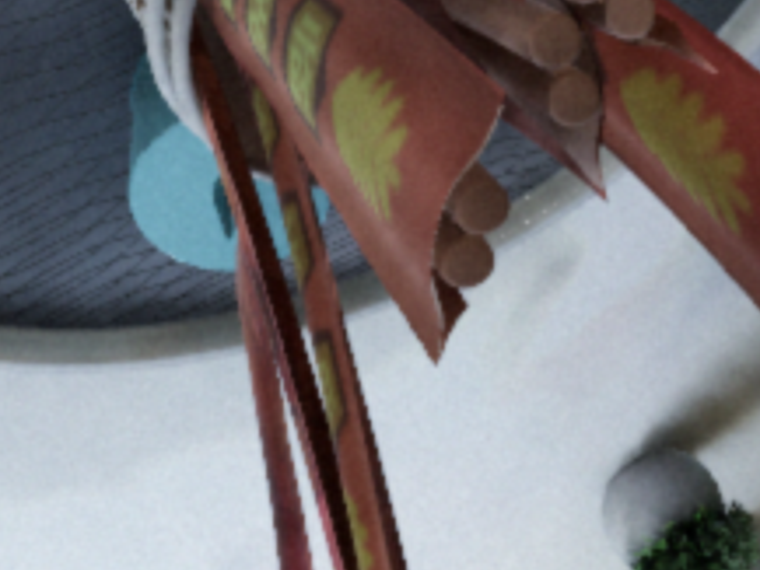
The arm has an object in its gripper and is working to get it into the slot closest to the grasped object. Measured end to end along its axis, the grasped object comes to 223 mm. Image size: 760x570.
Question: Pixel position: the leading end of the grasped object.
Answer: [237, 256]

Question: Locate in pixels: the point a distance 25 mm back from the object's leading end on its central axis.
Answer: [245, 297]

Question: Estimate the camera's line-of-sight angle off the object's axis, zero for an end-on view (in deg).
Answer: 26

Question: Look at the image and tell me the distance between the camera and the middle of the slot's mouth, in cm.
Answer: 33.0 cm

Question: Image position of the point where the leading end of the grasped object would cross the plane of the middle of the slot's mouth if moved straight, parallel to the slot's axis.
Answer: [236, 240]

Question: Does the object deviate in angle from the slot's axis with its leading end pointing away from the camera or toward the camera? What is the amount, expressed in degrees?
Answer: 13° away

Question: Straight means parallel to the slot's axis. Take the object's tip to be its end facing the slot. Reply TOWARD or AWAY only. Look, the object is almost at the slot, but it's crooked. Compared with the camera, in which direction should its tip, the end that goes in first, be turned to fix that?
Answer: TOWARD

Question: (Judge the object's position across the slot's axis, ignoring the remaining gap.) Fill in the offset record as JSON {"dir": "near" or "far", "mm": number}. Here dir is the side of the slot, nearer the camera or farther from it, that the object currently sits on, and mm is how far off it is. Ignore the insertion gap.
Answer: {"dir": "far", "mm": 15.5}

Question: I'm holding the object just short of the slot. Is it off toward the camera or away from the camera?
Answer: It's off away from the camera.
